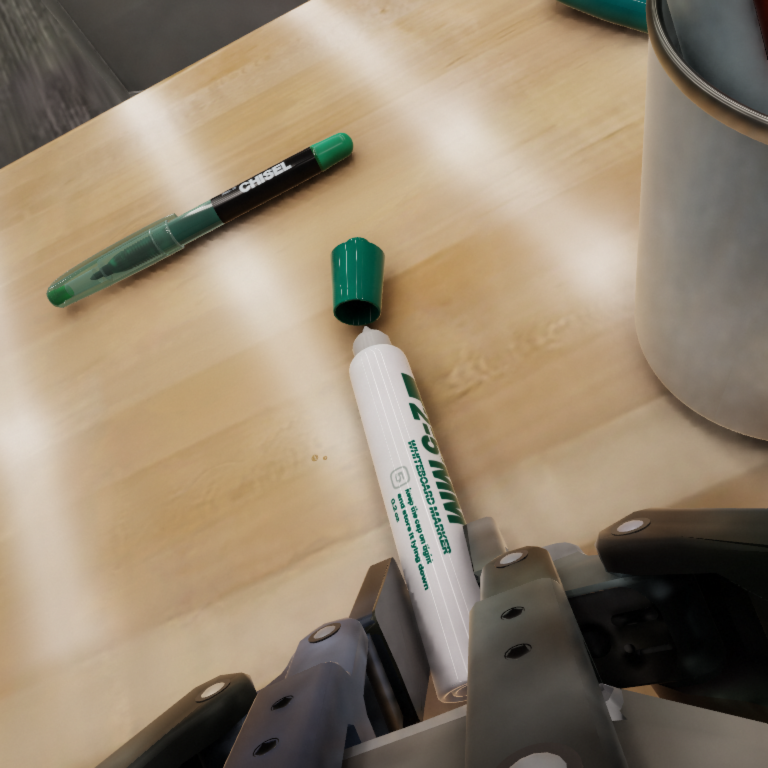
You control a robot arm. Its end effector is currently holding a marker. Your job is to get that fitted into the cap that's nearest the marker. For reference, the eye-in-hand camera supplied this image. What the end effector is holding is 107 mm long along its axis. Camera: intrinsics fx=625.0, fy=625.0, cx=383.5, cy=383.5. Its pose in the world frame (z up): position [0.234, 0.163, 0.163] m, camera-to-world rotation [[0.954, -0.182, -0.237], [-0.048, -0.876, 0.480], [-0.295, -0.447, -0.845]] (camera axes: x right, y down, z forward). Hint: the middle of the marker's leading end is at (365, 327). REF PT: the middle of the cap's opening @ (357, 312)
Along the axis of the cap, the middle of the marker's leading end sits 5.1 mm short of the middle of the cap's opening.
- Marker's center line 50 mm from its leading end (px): (407, 460)
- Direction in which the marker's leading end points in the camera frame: [-0.24, -0.75, 0.62]
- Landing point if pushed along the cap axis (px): (365, 313)
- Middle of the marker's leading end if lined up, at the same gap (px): (356, 326)
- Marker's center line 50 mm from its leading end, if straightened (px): (364, 481)

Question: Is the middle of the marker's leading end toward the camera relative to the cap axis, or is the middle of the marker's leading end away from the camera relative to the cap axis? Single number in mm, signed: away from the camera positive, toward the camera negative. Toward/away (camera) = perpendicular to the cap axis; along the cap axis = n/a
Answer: 0.3

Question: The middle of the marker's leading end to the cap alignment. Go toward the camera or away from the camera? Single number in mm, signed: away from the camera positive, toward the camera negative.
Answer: -0.3

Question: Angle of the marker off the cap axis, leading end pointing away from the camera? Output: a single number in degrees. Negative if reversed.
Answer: 12

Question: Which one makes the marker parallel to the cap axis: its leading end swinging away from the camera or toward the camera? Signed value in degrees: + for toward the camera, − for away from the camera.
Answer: 12

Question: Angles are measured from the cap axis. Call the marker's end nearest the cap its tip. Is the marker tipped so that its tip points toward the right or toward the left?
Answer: Its tip points toward the left.

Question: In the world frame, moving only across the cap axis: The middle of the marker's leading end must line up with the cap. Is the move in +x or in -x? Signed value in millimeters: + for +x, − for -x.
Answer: -2.5

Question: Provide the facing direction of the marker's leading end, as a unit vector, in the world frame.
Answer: [-0.24, 0.96, -0.12]

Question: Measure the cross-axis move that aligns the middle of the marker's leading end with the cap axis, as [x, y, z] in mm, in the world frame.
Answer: [-2.5, 0.1, 1.2]

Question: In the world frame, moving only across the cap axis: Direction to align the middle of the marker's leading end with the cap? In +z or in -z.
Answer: +z
